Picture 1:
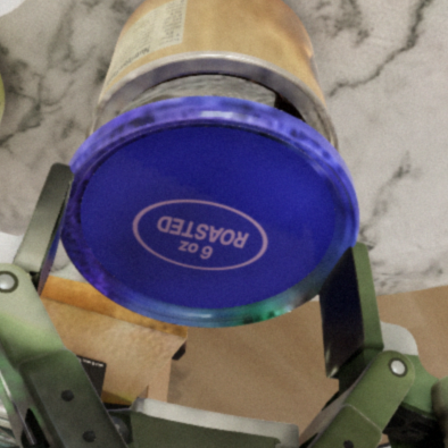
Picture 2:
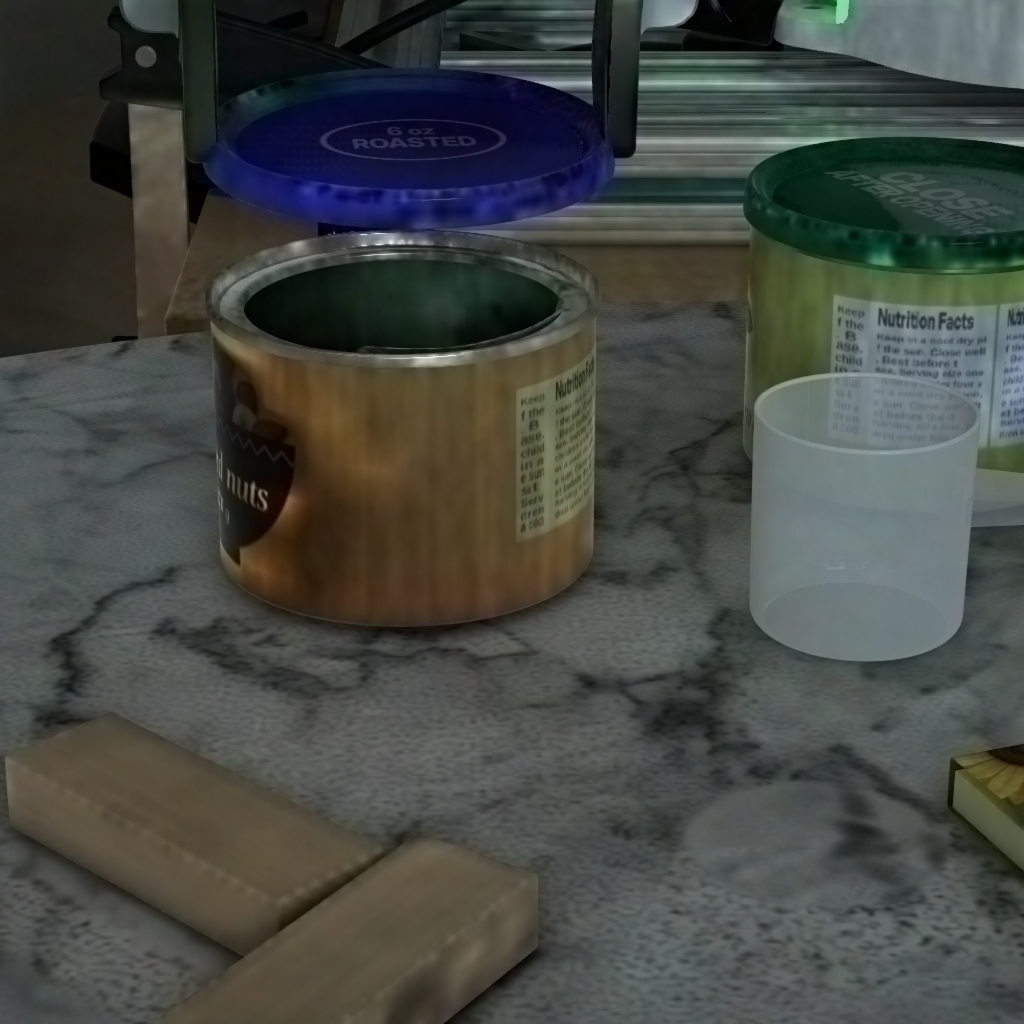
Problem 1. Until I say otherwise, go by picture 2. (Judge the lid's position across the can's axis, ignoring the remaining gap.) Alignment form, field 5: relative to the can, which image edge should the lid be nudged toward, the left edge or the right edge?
Left edge
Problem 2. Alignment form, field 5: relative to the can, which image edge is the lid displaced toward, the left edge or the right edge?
Right edge
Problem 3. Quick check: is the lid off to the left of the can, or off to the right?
It's off to the right.
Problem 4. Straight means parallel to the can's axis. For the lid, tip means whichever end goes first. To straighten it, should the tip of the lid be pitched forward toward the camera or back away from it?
The tip should be pitched forward toward the camera.
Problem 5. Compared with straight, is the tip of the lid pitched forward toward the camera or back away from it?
The tip is pitched back away from the camera.
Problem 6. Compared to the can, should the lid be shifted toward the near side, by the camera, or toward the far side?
Toward the far side, 4.0 mm.
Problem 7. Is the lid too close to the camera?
Yes.
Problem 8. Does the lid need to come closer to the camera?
No.
